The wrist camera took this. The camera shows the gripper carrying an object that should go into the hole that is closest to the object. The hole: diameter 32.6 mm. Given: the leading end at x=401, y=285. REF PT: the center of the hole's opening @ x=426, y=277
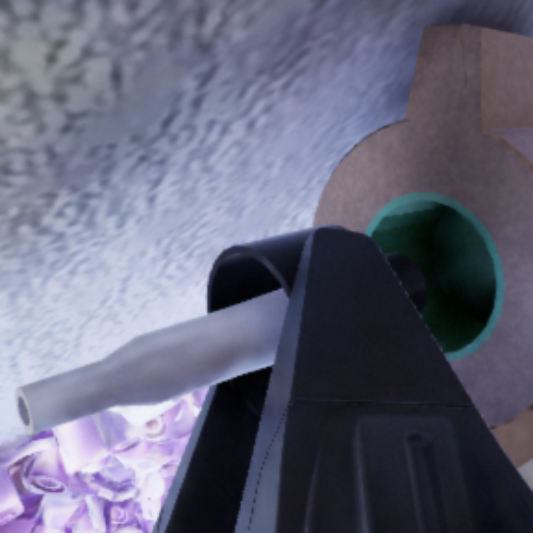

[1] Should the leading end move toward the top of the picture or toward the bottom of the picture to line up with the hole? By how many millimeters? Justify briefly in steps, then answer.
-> Leading end at x=401, y=285, hole at x=426, y=277
Gap along the axis ≈ 8.9 mm
Pushed straight in, it lands at x=426, y=277
Its miss has a component of 0.0 px toward the top of the picture
Scale that way ≈ 4.82 px/mm
Offset = 0.0 / 4.82 = 0.0 mm
Answer: 0.0 mm

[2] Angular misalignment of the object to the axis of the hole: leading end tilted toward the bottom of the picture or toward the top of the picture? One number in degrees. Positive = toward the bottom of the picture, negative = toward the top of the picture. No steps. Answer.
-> -1

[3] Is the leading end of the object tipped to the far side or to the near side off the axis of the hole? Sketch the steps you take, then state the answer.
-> If it were straight, the object would be seen about 37° from end-on
It's seen about 48° from end-on
Its rear end leans 48 - 37 = 11° to the far side, so its leading end points to the near side
Answer: Near side

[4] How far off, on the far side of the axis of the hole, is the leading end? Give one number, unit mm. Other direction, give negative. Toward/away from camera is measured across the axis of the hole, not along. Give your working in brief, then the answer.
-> Leading end at x=401, y=285, hole at x=426, y=277
Gap along the axis ≈ 8.9 mm
Pushed straight in, it lands at x=426, y=277
Its miss has a component of 0.3 px to the near side
Scale that way ≈ 3.95 px/mm
Offset = 0.3 / 3.95 = 0.1 mm
Answer: -0.1

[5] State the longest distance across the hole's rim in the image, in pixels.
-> 156 px

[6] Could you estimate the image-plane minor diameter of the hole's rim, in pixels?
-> 127 px

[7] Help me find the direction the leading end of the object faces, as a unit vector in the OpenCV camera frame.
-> [0.74, -0.19, 0.64]

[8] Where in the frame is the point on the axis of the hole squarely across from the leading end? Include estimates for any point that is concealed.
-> x=401, y=285

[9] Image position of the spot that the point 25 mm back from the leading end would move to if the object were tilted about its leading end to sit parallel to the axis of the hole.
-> x=318, y=311

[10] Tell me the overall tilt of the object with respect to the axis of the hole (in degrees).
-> 11°
